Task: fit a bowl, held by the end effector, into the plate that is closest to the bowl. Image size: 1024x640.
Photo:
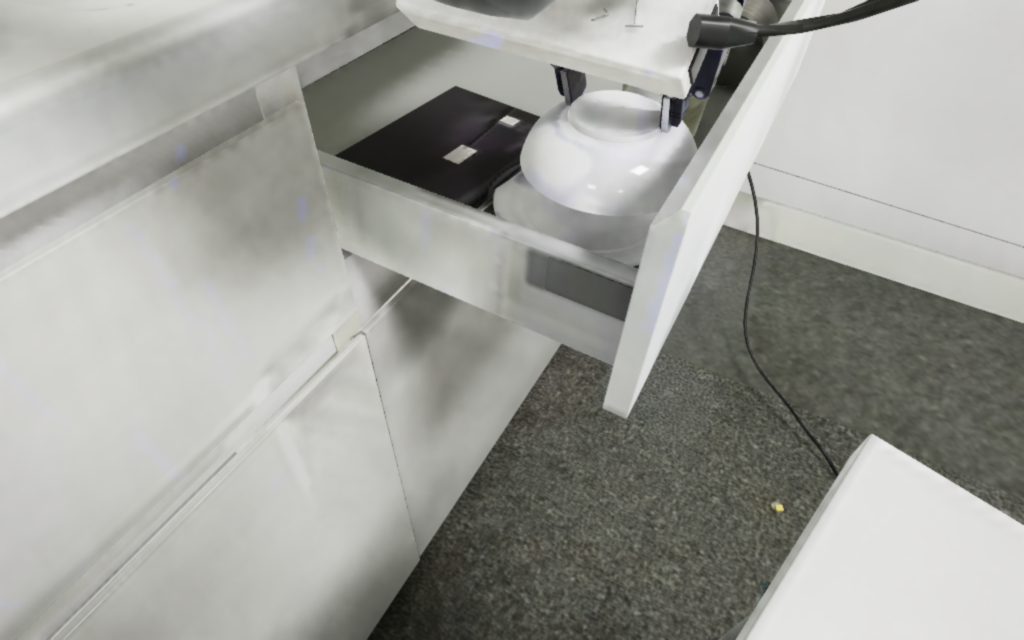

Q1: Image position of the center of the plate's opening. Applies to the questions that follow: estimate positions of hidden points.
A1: (591, 200)

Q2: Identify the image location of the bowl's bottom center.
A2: (609, 161)

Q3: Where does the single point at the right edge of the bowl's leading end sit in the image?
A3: (699, 171)

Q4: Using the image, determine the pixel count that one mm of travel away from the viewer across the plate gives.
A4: 0.7

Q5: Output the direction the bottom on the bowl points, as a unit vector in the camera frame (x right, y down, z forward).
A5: [-0.01, 0.67, 0.74]

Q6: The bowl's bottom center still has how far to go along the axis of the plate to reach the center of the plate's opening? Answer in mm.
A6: 51.6 mm

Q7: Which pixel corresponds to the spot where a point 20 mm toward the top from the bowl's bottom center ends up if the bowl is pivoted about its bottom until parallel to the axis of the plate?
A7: (613, 136)

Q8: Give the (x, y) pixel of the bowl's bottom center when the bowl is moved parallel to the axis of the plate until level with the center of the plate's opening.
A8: (599, 216)

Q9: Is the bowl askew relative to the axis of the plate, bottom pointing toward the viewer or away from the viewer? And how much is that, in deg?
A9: 0°

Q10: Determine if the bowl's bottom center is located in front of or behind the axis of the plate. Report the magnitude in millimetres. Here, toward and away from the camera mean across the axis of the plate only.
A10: in front, 20.3 mm

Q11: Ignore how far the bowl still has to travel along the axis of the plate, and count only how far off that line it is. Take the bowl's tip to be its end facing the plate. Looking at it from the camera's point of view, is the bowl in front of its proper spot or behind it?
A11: front
